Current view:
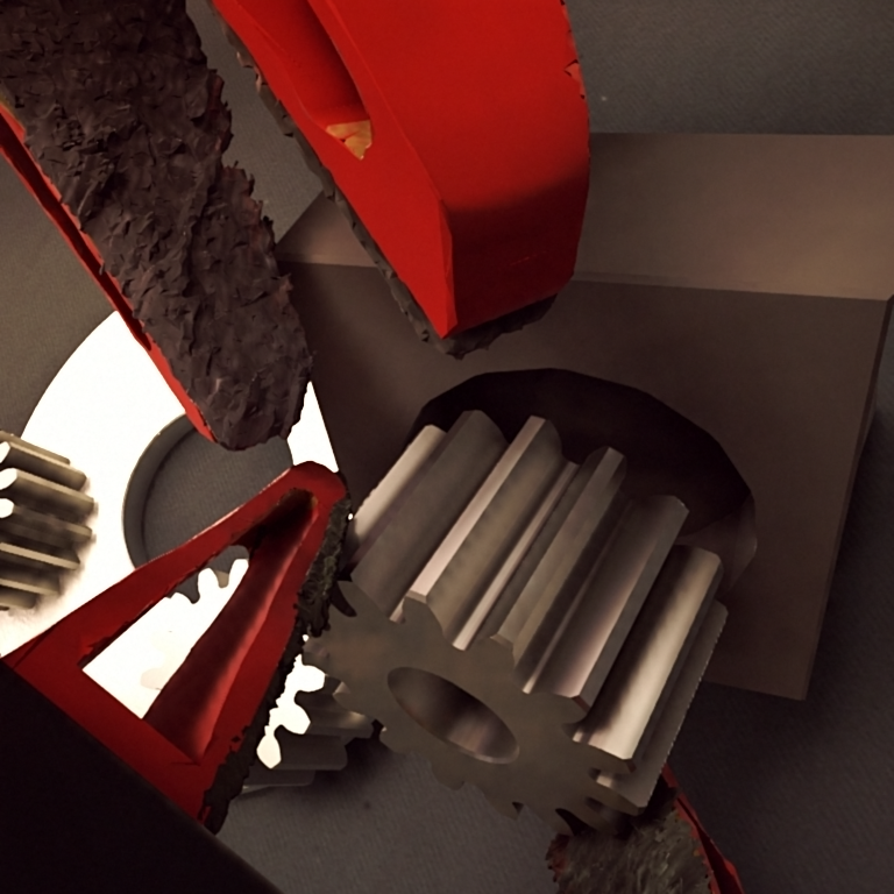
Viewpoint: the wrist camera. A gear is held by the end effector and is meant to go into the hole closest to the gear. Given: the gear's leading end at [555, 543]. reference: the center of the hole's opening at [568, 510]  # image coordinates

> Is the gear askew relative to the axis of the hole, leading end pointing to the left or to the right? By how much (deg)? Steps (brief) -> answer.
Leading end at [555, 543]
20 mm back along its center line: [475, 676]
If it were straight, that would be at [508, 683]
The difference has a component of 34.3 px to the left
At about 9.43 px/mm, that's 34.3 / 9.43 = 3.6 mm
Its rear end leans asin(3.6 / 20) = 10° that way, so its leading end points to the right
Answer: Right, 10°

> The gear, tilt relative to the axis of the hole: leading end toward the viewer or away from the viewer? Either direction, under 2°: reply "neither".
Toward
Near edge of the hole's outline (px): [612, 379]
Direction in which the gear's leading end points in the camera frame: [0.50, -0.66, 0.56]
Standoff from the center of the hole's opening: 6.0 mm
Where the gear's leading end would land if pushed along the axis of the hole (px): [567, 507]
